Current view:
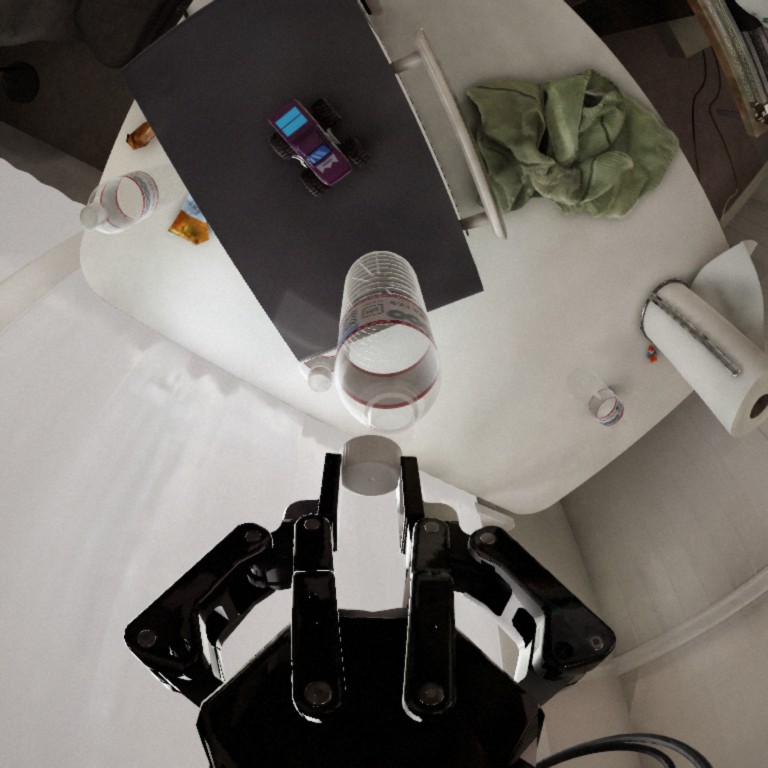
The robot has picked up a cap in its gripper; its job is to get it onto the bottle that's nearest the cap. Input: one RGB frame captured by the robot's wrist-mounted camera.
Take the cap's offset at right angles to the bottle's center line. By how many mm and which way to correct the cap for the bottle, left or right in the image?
10.7 mm right
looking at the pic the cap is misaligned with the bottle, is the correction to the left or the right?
to the right
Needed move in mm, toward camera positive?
-9.5 mm
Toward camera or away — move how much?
9.5 mm away from the camera.
